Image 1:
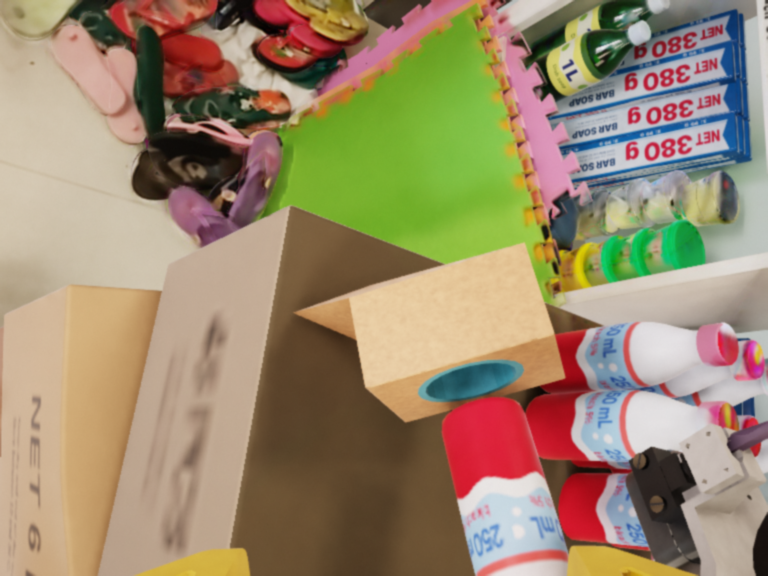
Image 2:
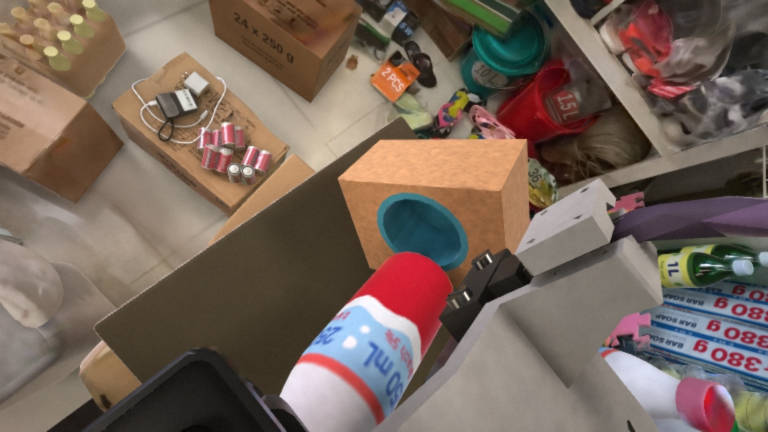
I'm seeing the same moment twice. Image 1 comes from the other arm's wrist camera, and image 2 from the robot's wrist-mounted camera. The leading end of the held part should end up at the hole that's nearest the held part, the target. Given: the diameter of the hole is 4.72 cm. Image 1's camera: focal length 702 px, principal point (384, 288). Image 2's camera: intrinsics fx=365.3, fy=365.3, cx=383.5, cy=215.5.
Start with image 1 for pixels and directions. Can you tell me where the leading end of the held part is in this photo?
(480, 414)
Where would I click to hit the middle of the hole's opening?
(470, 382)
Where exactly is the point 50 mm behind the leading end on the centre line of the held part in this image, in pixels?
(505, 503)
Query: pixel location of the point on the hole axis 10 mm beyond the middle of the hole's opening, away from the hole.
(475, 400)
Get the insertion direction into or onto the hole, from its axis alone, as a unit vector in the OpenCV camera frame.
[-0.18, -0.87, 0.46]
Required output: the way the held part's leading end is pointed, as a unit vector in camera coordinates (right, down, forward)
[-0.16, -0.79, 0.60]
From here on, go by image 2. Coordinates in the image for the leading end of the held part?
(418, 282)
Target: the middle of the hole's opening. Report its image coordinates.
(420, 234)
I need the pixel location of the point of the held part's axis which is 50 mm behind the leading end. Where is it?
(375, 342)
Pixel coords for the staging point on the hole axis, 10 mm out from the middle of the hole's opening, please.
(412, 246)
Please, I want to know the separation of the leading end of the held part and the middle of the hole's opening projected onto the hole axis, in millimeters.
9.7 mm
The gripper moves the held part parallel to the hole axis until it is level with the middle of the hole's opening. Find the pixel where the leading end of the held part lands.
(425, 270)
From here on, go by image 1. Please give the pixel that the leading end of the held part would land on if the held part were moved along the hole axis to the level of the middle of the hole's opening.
(476, 398)
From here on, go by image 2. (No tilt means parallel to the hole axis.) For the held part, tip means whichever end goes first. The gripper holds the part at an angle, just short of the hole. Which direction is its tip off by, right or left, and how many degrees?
Right, 3.5 degrees
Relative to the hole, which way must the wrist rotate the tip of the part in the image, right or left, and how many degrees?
Left, 3.5 degrees
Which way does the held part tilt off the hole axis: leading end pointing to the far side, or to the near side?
Far side
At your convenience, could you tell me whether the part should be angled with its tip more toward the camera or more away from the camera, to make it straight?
Toward
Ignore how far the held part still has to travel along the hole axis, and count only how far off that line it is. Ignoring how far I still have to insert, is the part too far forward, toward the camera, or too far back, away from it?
It's too far back.
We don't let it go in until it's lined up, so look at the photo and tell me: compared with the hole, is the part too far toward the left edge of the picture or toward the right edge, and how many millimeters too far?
Toward the right edge, 13.8 mm
